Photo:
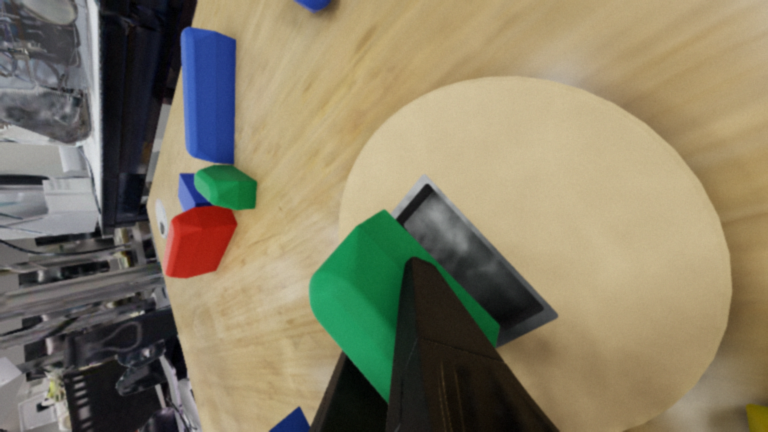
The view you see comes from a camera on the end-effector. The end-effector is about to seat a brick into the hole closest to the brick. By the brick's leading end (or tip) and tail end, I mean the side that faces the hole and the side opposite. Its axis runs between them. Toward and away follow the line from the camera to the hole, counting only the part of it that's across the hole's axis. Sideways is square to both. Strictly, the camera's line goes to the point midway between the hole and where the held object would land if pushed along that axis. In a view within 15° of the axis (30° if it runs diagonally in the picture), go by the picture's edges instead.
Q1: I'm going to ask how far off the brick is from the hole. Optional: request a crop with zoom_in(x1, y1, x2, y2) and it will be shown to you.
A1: zoom_in(320, 30, 710, 420)
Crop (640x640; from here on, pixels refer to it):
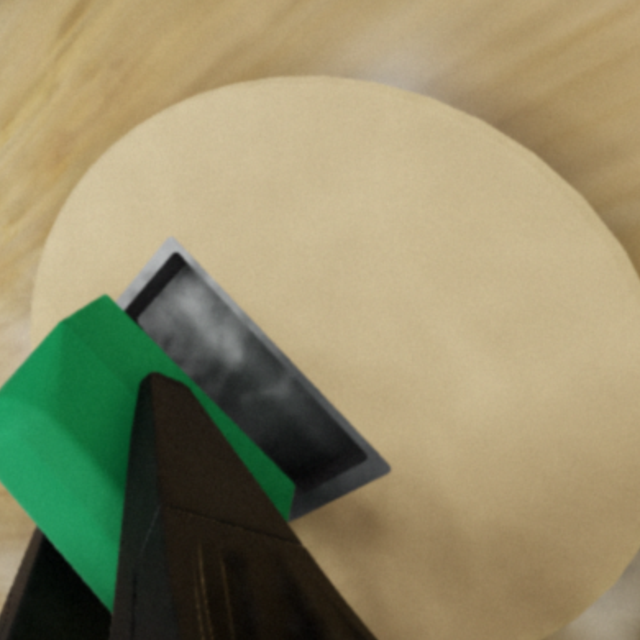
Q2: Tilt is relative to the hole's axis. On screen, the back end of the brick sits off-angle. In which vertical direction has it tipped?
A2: Down
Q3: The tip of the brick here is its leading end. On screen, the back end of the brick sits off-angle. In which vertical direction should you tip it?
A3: Up
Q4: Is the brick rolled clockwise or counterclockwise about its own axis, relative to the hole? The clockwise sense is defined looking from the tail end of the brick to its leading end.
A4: clockwise
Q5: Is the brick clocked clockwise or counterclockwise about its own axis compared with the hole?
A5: clockwise
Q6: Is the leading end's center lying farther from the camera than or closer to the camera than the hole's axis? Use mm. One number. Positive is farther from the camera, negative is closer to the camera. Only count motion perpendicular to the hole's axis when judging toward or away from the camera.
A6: 14.1
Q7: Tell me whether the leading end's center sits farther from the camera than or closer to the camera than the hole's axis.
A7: farther
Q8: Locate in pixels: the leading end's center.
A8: [158, 414]
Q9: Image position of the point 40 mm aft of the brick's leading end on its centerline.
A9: [70, 532]
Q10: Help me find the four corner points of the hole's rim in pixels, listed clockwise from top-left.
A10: [175, 249], [370, 458], [258, 517], [109, 327]
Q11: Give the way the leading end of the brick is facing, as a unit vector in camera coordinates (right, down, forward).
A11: [0.52, -0.35, 0.78]
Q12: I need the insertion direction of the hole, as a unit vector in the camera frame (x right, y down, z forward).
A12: [0.61, -0.12, 0.78]
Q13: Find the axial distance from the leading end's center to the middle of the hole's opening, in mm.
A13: 10.6 mm
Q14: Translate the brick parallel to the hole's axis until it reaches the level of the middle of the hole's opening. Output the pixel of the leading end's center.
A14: [177, 401]
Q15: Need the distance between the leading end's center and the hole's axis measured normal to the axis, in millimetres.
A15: 14.1 mm
